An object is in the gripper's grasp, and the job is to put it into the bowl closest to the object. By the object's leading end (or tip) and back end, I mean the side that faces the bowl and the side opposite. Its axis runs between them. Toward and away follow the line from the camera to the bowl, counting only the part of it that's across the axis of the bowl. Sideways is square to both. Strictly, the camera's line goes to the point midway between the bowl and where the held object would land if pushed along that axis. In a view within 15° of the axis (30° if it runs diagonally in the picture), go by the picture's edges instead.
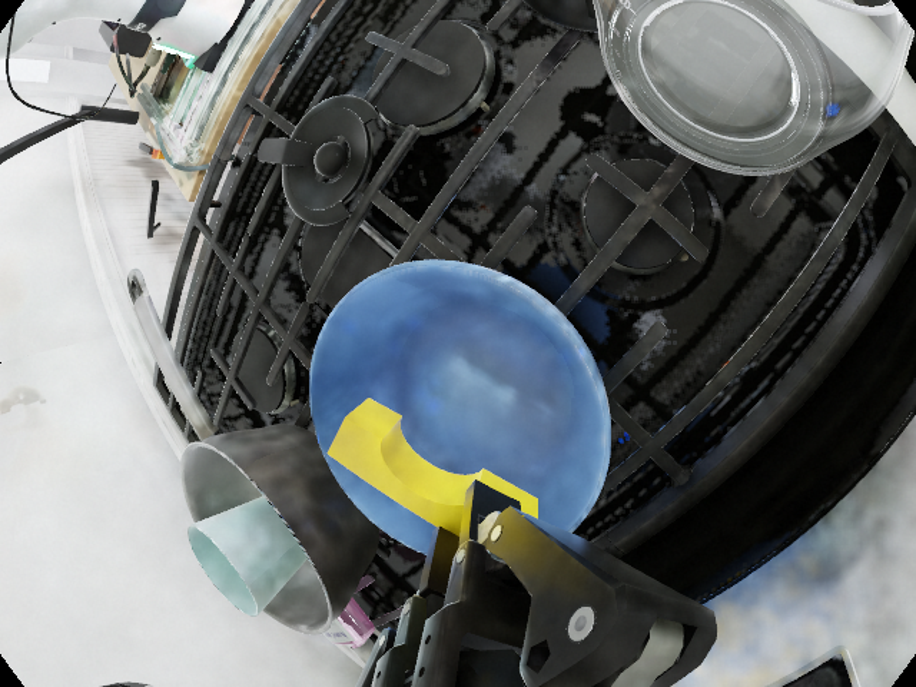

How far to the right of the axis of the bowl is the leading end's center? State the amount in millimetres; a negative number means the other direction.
13
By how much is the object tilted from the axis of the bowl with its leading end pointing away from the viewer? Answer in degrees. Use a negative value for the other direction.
8.0
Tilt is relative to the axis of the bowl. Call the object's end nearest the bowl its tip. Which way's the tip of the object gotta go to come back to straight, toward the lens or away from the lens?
Toward
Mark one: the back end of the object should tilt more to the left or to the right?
left
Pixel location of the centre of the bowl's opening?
(433, 435)
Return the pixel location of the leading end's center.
(442, 466)
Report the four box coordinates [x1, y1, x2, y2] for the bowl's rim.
[311, 266, 605, 562]
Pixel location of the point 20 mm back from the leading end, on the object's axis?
(431, 489)
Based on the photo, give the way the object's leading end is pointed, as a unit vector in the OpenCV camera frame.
[0.20, -0.19, 0.96]
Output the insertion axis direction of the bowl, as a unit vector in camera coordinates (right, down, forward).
[0.39, -0.19, 0.90]
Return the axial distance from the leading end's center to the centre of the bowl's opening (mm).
15 mm
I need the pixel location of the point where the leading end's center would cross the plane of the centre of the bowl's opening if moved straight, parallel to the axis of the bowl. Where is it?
(454, 453)
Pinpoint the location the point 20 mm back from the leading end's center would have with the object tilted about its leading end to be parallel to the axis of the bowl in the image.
(421, 488)
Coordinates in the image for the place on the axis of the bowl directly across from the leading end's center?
(419, 447)
